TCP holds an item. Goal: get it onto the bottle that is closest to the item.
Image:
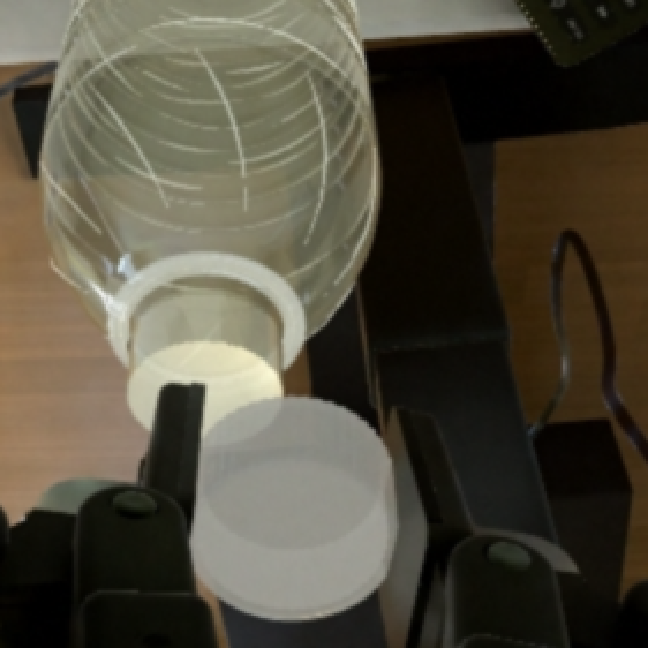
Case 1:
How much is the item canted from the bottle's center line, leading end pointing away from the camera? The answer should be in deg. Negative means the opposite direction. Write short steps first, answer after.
If it were straight, the item would be seen about 52° from end-on
It's seen about 38° from end-on
Its tail end leans 52 - 38 = 14° towards the camera, so its leading end points away from the camera
Final answer: 14
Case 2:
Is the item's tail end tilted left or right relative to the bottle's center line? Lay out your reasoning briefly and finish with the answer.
Leading end at (291, 480)
10 mm back along its center line: (291, 526)
If it were straight, that would be at (293, 538)
The difference has a component of 2.1 px left
At about 7.38 px/mm, that's 2.1 / 7.38 = 0.3 mm
Its tail end leans asin(0.3 / 10) = 2° that way, so its leading end points right
Final answer: Left
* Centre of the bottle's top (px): (204, 396)
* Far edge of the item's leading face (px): (289, 559)
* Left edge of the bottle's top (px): (125, 397)
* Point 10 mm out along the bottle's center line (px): (203, 447)
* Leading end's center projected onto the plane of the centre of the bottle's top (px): (287, 394)
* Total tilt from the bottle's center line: 14°
